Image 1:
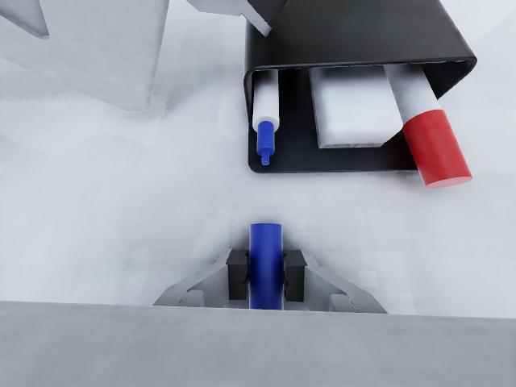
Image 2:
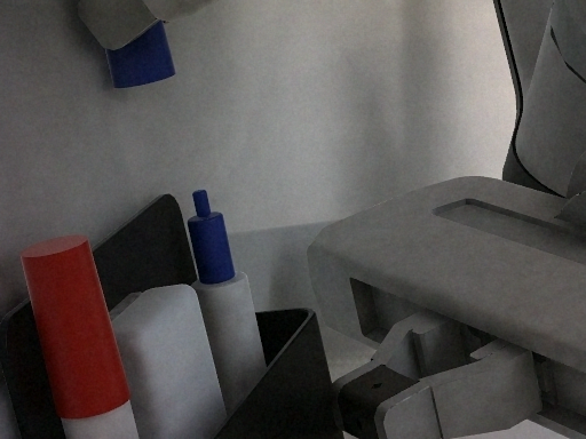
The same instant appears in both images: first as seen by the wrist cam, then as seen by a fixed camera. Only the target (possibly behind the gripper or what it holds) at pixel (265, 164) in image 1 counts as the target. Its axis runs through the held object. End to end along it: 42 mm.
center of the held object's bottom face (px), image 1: (265,225)
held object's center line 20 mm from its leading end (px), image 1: (266,262)
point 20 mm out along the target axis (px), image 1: (265,195)
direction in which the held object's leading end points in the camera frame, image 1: [0.01, -0.95, 0.31]
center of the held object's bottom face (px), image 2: (144,80)
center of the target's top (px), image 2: (198,190)
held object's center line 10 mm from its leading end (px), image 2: (137,47)
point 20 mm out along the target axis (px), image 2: (183,126)
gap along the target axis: 35.5 mm
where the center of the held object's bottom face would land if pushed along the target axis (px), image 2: (172,194)
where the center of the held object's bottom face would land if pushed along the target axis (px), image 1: (265,170)
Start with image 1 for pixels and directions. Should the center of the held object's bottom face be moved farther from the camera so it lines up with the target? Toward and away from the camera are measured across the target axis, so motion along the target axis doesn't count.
no
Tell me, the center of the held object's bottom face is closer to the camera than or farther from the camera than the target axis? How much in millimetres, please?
8.6 mm farther
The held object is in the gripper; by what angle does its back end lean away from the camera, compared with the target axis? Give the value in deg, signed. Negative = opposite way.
0
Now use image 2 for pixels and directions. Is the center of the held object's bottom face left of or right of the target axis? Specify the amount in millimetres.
8.0 mm left
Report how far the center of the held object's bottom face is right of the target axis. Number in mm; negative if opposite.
-8.0
